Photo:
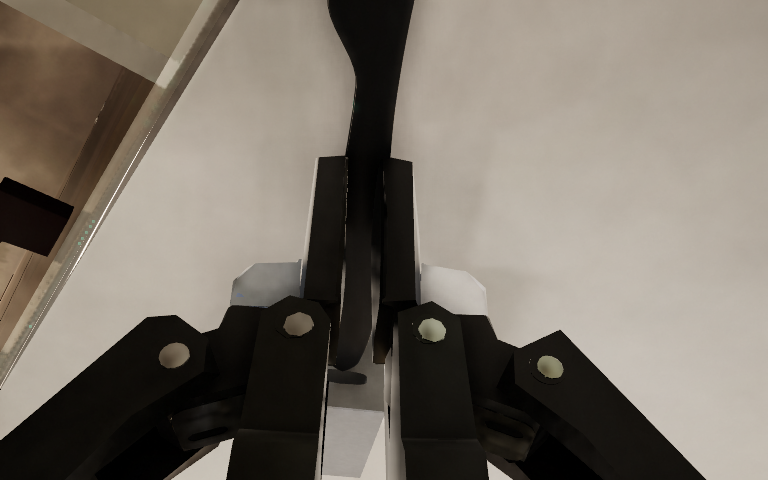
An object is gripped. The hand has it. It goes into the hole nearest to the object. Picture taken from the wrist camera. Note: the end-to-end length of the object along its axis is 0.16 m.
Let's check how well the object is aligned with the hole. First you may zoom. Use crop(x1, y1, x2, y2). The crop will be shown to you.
crop(280, 260, 430, 410)
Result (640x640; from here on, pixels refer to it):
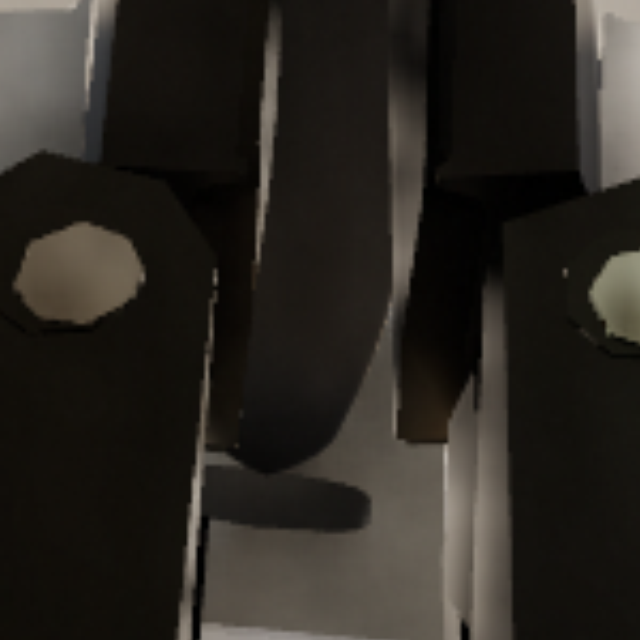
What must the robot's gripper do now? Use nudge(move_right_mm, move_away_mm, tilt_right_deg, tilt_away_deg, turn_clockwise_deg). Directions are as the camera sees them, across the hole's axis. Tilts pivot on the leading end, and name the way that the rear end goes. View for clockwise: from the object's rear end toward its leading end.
nudge(0.3, -1.9, 6, 1, 0)
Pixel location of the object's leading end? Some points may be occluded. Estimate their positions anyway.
[268, 458]
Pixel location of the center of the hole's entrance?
[260, 497]
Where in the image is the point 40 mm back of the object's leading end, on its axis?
[311, 41]
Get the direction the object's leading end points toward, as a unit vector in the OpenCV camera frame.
[-0.10, 0.70, 0.70]
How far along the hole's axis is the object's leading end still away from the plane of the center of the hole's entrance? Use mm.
2 mm
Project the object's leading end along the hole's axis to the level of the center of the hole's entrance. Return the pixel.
[264, 472]
